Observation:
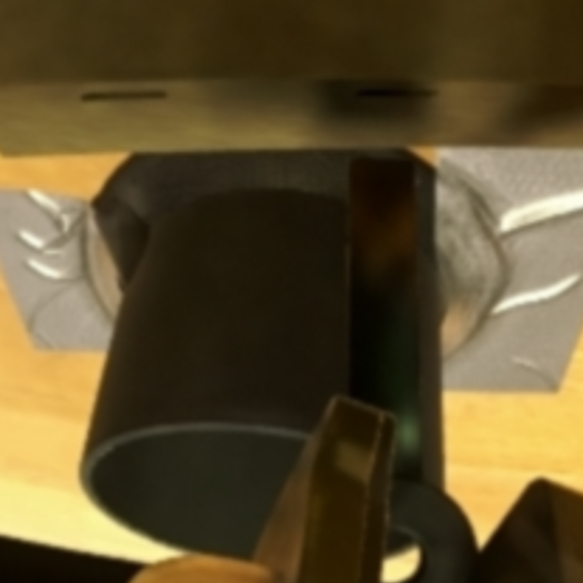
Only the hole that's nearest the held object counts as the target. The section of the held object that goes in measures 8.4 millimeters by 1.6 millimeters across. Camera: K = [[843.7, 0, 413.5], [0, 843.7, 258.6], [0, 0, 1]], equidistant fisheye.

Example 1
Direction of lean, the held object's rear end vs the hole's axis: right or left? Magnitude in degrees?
Left, 1.3°

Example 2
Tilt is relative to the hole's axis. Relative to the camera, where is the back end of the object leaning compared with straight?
Toward the camera

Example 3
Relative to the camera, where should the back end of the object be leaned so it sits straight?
Away from the camera
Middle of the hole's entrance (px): [397, 93]
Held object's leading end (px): [382, 157]
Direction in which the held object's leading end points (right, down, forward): [-0.03, -0.99, 0.13]

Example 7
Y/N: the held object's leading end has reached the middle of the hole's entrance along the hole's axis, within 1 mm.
No
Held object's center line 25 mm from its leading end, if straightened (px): [393, 367]
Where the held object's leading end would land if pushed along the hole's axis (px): [379, 94]
